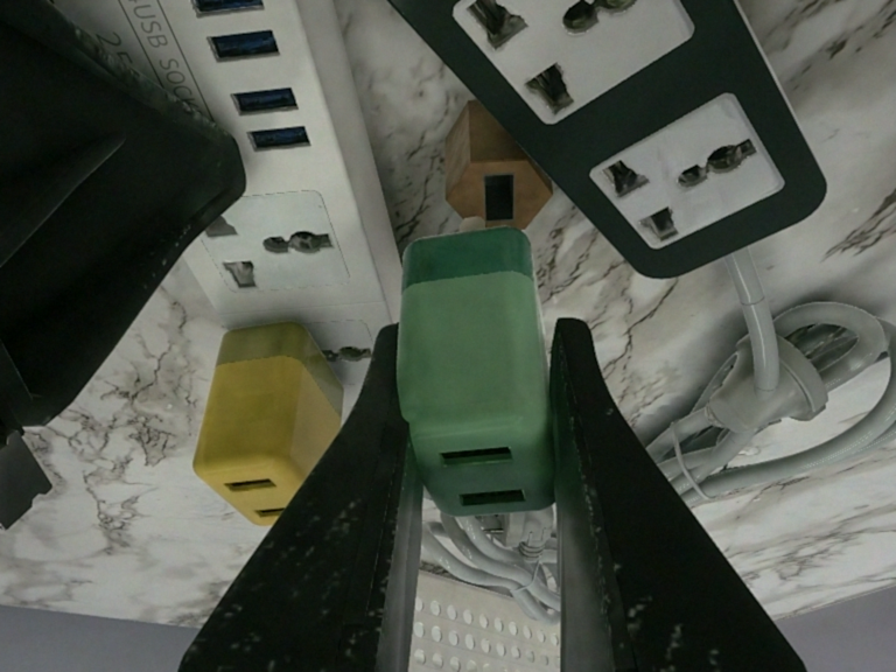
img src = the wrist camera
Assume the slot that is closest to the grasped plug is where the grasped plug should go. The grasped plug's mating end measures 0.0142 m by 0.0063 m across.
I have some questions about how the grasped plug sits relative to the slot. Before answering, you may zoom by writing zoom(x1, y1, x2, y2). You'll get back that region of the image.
zoom(330, 110, 670, 450)
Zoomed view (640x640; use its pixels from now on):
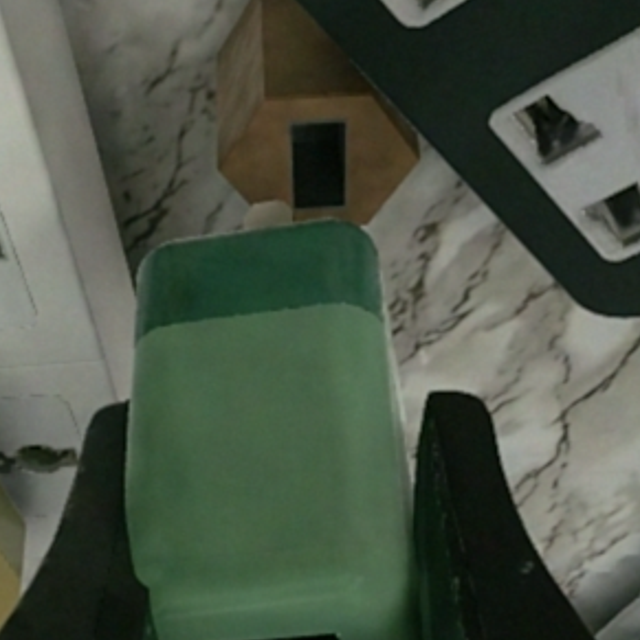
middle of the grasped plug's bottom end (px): x=277, y=240
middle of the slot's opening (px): x=318, y=166
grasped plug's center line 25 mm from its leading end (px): x=281, y=397
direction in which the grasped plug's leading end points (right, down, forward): [0.00, -0.81, 0.59]
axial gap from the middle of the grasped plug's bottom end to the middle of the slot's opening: 13.0 mm
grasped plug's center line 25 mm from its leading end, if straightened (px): x=283, y=396
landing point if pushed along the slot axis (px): x=274, y=170
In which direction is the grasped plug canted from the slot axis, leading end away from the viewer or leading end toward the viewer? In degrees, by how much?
0°
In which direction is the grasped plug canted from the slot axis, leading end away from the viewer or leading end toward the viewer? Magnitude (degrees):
0°
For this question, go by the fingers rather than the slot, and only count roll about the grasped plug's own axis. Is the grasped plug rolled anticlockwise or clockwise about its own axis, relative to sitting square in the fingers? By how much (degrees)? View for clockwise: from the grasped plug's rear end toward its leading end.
10° anticlockwise
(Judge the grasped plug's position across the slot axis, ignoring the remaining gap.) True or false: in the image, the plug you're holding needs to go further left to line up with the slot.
False
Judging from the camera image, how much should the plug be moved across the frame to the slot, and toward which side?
5.8 mm toward the right
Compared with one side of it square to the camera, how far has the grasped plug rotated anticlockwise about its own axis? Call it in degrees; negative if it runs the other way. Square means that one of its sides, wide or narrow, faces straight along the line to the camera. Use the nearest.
+9
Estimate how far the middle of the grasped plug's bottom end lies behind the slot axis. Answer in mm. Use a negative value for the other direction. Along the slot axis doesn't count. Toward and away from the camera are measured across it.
+0.1
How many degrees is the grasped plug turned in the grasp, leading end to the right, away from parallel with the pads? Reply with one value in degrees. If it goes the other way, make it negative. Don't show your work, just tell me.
0
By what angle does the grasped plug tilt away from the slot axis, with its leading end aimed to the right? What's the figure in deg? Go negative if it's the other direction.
0
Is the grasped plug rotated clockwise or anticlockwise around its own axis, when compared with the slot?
anticlockwise
